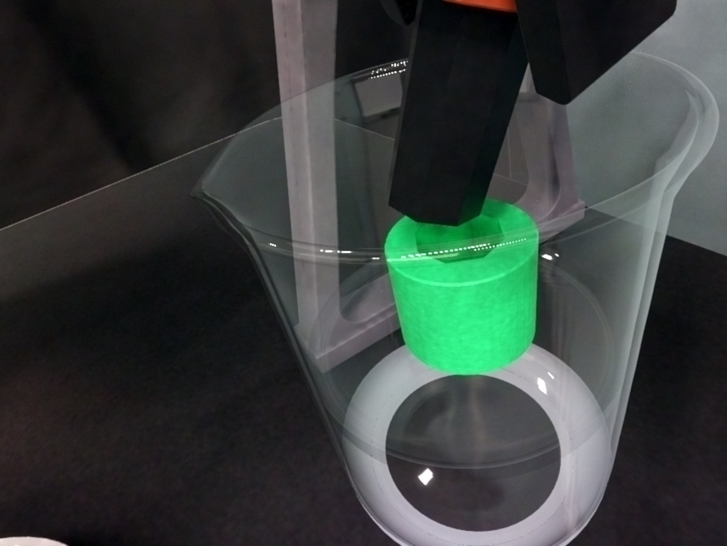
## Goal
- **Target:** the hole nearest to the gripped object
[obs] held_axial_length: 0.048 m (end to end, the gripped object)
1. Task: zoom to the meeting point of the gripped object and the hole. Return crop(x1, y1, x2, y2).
crop(190, 0, 580, 390)
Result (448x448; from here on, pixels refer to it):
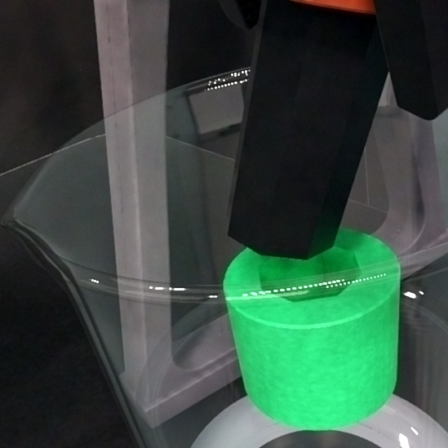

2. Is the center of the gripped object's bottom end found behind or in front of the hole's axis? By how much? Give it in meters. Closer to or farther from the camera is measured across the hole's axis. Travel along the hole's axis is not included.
0.004 m in front

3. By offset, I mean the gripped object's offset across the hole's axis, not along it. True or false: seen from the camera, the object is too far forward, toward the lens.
True
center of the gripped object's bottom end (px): x=277, y=231
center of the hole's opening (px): x=307, y=270
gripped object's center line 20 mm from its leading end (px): x=302, y=128
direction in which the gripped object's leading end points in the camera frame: [-0.12, 0.78, 0.62]
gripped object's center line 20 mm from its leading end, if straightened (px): x=264, y=129
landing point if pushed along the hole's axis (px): x=284, y=284
